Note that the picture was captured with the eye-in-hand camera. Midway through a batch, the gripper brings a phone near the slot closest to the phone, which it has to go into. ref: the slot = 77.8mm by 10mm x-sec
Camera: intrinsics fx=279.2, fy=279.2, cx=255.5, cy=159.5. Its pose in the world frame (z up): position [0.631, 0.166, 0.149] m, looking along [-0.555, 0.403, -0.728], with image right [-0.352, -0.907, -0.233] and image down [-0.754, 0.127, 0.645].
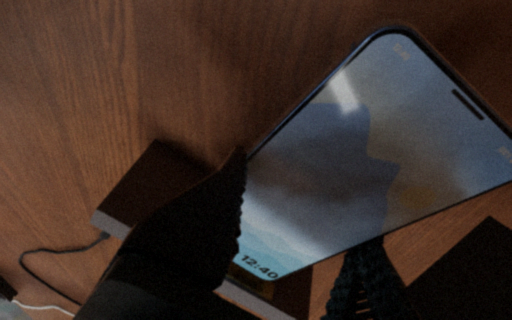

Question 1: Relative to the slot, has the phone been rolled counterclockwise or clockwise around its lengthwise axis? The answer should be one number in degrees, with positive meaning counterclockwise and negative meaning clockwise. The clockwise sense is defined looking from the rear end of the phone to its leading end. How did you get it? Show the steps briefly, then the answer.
Across its leading end, its midline runs from (183, 226) to (264, 275)
Matched to the slot, that would run from (182, 227) to (264, 275)
So it's rolled about 1° clockwise
Answer: -1
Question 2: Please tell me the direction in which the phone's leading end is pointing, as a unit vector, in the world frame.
[-0.55, 0.83, 0.01]
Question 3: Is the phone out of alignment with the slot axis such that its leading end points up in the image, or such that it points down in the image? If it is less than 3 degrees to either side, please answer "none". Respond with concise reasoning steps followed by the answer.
Leading end at (225, 252)
50 mm back along its center line: (269, 224)
If it were straight, that would be at (269, 224)
The difference has a component of 0.5 px up in the image
At about 1.84 px/mm, that's 0.5 / 1.84 = 0.3 mm
Its rear end leans asin(0.3 / 50) = 0° that way
Answer: none
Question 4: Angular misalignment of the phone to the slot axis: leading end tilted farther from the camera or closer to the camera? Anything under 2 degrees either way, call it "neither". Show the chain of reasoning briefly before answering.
If it were straight, the phone would be seen about 34° from end-on
It's seen about 34° from end-on
Its rear end leans 34 - 34 = 0°
Answer: neither
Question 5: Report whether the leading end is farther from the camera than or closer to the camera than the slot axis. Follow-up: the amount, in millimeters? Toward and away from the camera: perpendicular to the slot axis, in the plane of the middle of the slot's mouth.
Farther, 3.3 mm
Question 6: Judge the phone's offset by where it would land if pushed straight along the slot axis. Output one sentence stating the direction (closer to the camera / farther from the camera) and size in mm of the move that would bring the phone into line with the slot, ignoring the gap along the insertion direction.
Move it 3.3 mm closer to the camera.
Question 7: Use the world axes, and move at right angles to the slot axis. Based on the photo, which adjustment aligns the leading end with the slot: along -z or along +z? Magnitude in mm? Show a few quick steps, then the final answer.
Move down in the image ≈ 2.5 mm, along [-0.68, -0.45, 0.58]
Move farther from the camera ≈ -3.3 mm, along [-0.48, -0.32, -0.82]
z: 2.5 × 0.58 + -3.3 × -0.82 = 4.2 mm
Answer: +z, 4.2 mm
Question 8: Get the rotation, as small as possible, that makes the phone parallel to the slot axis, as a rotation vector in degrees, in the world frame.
[0, 0, 0]
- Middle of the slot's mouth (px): (218, 261)
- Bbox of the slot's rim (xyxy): [164, 226, 264, 293]
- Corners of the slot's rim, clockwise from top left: (171, 226), (264, 280), (262, 293), (164, 239)
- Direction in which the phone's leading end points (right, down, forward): [-0.56, 0.53, 0.64]
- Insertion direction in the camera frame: [-0.56, 0.52, 0.64]
